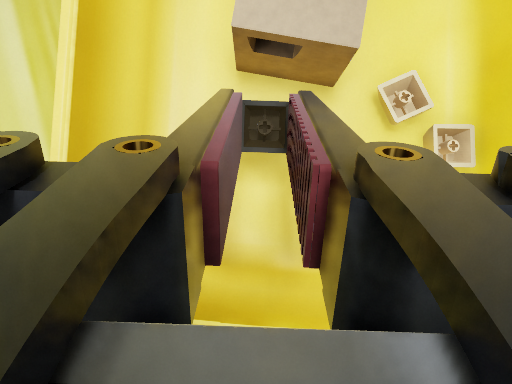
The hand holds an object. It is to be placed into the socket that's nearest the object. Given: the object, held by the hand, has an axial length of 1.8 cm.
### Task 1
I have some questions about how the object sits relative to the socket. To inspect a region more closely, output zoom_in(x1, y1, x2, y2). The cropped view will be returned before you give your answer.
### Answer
zoom_in(180, 20, 350, 190)
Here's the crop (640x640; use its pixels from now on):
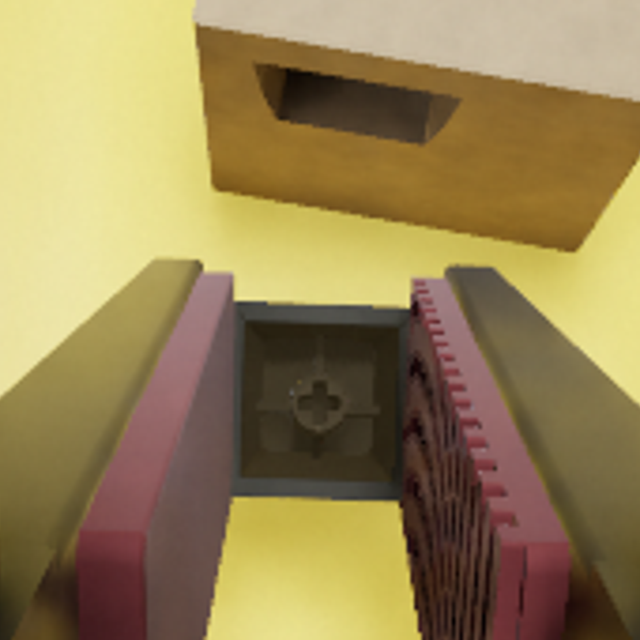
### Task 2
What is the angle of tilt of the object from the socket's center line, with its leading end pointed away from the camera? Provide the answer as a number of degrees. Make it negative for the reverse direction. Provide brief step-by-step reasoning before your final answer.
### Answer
Leading end at [321, 312]
10 mm back along its center line: [317, 417]
If it were straight, that would be at [303, 414]
The difference has a component of 1.9 px farther from the camera
At about 2.36 px/mm, that's 1.9 / 2.36 = 0.8 mm
Its rear end leans asin(0.8 / 10) = 5° that way, so its leading end points closer to the camera
=> -5
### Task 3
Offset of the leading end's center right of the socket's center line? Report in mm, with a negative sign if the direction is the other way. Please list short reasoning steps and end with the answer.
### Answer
Leading end at [321, 312], socket at [354, 107]
Gap along the axis ≈ 20.6 mm
Pushed straight in, it lands at [357, 105]
Its miss has a component of 3.0 px right
Scale that way ≈ 10.33 px/mm
Offset = 3.0 / 10.33 = 0.3 mm
=> 0.3
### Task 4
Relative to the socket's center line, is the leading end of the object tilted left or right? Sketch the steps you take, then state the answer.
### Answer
Leading end at [321, 312]
10 mm back along its center line: [317, 417]
If it were straight, that would be at [303, 414]
The difference has a component of 14.5 px right
At about 10.46 px/mm, that's 14.5 / 10.46 = 1.4 mm
Its rear end leans asin(1.4 / 10) = 8° that way, so its leading end points left
=> left
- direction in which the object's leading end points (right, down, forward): [0.03, -1.00, -0.03]
